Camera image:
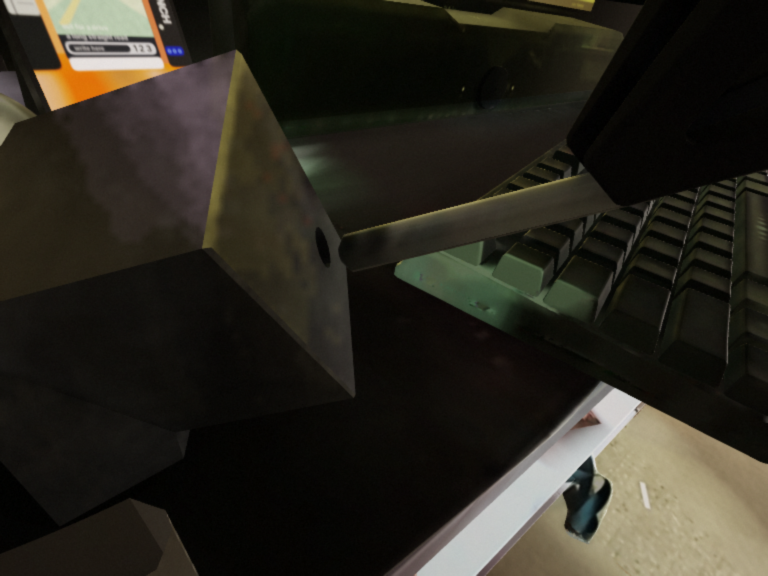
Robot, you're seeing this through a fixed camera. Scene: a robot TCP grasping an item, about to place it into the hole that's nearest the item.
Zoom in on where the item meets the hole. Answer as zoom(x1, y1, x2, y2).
zoom(290, 170, 470, 350)
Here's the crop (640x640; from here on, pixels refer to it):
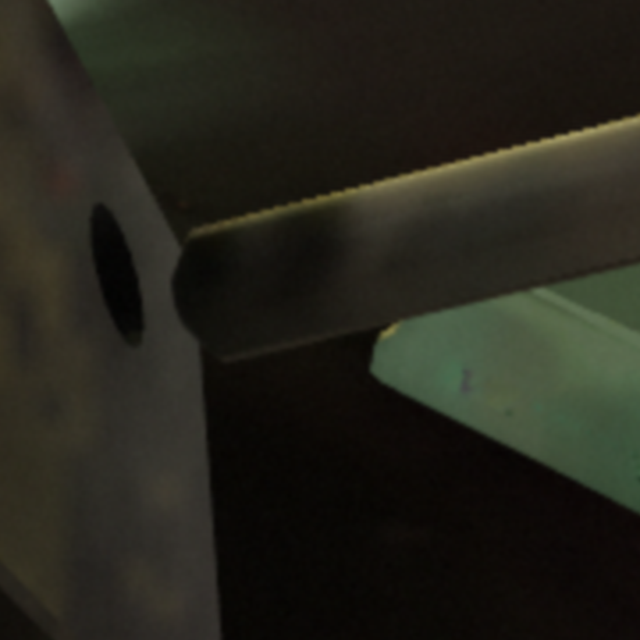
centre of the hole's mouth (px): [118, 275]
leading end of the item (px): [181, 303]
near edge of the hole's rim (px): [97, 279]
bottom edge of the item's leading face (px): [195, 360]
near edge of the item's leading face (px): [167, 307]
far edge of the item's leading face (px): [193, 299]
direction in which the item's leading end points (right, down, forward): [-0.96, 0.22, 0.15]
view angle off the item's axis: 77°

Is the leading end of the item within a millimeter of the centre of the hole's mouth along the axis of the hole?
no
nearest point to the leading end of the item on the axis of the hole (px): [162, 264]
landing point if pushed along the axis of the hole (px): [138, 313]
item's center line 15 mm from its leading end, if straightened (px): [397, 250]

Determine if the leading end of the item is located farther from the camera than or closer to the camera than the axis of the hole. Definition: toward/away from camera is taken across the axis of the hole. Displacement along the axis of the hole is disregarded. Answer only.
farther

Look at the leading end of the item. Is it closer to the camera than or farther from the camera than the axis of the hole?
farther
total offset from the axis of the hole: 3.7 mm
